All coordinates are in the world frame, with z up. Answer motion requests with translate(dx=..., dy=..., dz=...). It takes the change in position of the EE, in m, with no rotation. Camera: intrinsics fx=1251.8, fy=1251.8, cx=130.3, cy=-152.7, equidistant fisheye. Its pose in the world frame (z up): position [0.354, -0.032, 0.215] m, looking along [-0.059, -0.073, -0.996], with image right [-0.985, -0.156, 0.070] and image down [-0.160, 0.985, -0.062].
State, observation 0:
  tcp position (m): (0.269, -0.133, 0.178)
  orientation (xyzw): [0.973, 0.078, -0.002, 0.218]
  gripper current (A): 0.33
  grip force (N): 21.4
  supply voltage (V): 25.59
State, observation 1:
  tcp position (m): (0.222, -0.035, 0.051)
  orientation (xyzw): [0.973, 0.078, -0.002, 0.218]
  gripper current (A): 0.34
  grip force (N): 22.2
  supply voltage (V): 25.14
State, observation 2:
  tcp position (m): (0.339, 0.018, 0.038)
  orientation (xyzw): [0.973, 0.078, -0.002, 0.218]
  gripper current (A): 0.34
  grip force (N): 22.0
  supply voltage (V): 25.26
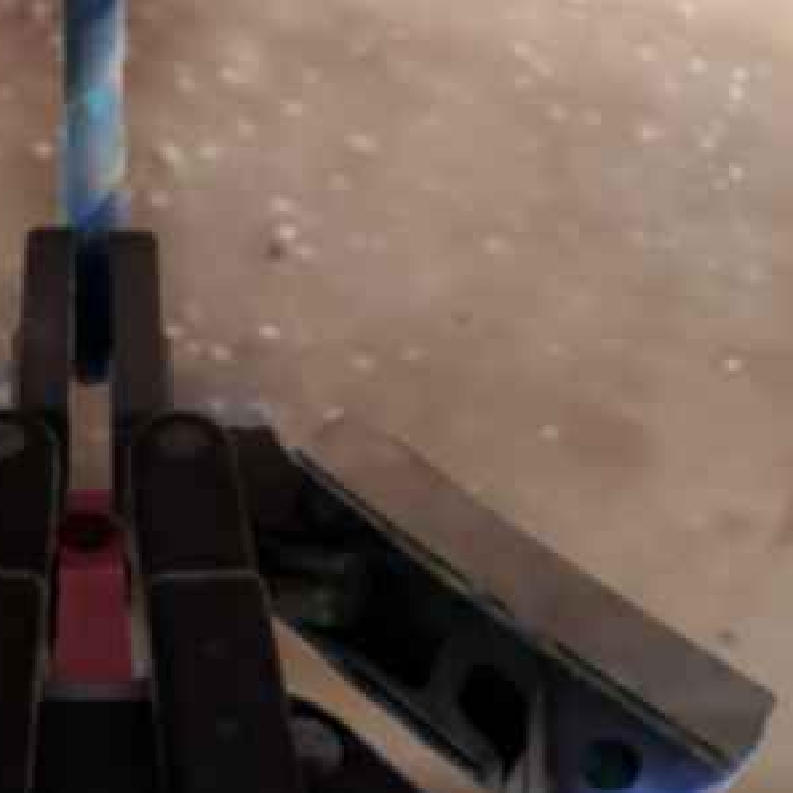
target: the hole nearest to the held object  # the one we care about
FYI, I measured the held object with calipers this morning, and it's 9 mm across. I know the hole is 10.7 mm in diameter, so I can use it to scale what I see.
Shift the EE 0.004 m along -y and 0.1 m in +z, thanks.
translate(dx=0.000, dy=-0.004, dz=0.100)

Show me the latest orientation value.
[0.973, 0.078, -0.002, 0.218]

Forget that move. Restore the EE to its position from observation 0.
translate(dx=-0.070, dy=-0.151, dz=0.140)

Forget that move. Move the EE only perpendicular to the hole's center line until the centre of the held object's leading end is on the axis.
translate(dx=0.001, dy=0.000, dz=-0.002)
